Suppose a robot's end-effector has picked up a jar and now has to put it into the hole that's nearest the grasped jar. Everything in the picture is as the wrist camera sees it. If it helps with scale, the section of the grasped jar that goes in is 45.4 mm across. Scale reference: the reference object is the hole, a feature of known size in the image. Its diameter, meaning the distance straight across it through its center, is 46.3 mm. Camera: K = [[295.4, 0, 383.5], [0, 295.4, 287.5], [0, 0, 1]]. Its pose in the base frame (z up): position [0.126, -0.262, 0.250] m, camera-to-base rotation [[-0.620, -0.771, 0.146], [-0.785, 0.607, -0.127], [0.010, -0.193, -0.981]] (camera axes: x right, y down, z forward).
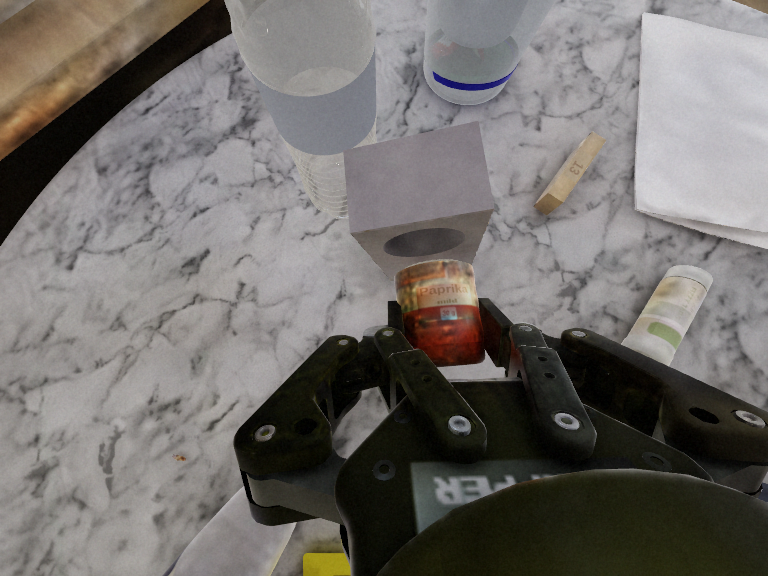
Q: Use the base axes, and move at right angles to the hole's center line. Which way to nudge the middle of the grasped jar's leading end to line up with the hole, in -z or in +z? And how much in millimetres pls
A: 6.7 mm +z
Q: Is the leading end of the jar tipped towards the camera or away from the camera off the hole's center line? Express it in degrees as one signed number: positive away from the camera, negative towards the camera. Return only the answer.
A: +4.2
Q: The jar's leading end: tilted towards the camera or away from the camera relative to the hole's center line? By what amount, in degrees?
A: 4.2° away
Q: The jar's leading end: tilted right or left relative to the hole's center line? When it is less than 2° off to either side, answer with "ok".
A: ok
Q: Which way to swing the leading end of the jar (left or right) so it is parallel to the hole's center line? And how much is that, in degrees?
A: 0.2° left
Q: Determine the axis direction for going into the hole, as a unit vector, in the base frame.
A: [0.84, -0.54, 0.00]
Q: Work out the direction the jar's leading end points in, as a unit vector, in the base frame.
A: [0.83, -0.55, -0.07]
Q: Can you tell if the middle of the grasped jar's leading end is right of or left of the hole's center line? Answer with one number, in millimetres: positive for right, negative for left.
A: +3.0
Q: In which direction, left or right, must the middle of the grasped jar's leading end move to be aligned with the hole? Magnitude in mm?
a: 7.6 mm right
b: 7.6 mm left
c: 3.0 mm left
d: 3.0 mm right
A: c
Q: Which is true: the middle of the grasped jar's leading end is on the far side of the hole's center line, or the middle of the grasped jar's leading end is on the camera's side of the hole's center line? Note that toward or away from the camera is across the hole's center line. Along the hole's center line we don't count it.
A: far side
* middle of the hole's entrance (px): (423, 244)
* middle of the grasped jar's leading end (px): (432, 269)
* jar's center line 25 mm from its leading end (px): (437, 311)
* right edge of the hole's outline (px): (465, 237)
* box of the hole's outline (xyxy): [383, 228, 465, 256]
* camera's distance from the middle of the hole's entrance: 17.1 cm
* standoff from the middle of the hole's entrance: 13.4 mm
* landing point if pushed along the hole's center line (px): (429, 247)
